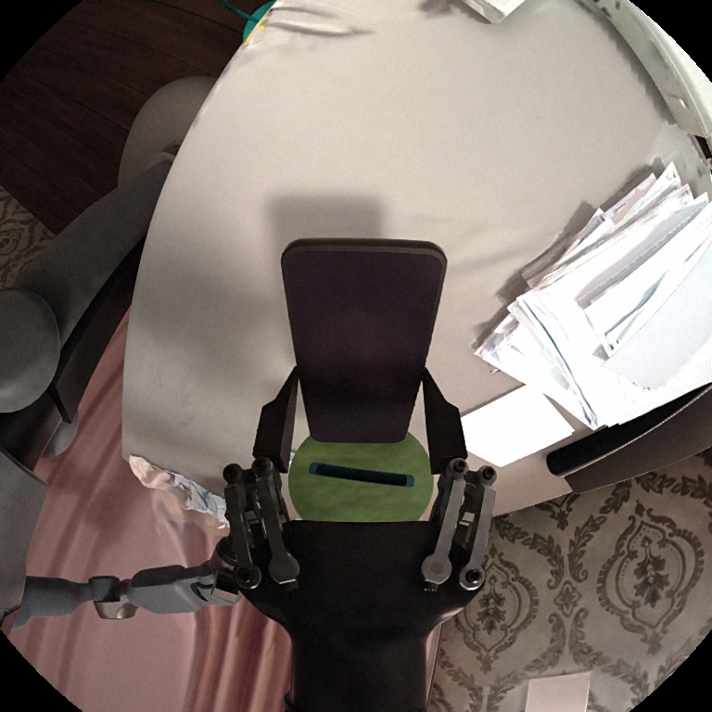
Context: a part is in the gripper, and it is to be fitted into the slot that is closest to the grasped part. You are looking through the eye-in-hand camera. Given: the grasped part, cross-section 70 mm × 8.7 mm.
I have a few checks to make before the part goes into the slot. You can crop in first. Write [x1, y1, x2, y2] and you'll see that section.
[120, 120, 510, 510]
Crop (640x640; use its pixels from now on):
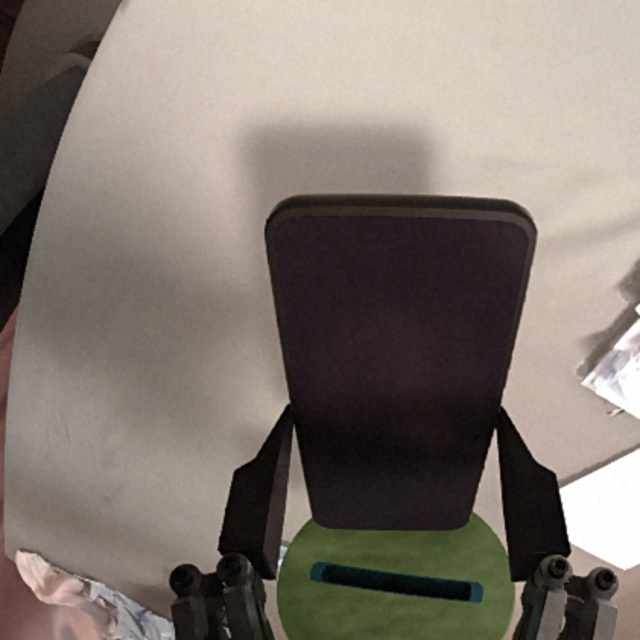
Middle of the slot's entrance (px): (395, 583)
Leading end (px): (390, 524)
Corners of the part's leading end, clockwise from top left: (323, 515), (457, 516), (459, 531), (322, 529)
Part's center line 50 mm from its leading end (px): (393, 457)
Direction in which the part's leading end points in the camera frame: [-0.01, 0.71, 0.70]
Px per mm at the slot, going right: 2.1
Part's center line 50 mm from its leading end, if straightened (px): (389, 456)
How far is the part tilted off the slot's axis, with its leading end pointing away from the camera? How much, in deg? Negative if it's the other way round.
1
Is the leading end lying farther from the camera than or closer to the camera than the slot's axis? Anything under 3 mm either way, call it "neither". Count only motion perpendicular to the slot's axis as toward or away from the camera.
Farther
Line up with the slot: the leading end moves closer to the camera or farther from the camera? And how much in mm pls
Closer, 20.2 mm
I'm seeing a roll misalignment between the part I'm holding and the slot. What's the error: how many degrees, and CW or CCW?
9° CCW
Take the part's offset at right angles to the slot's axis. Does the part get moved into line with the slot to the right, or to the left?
right
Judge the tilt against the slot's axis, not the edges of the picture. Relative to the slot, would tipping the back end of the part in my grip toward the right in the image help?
No
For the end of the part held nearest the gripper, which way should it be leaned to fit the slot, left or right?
left
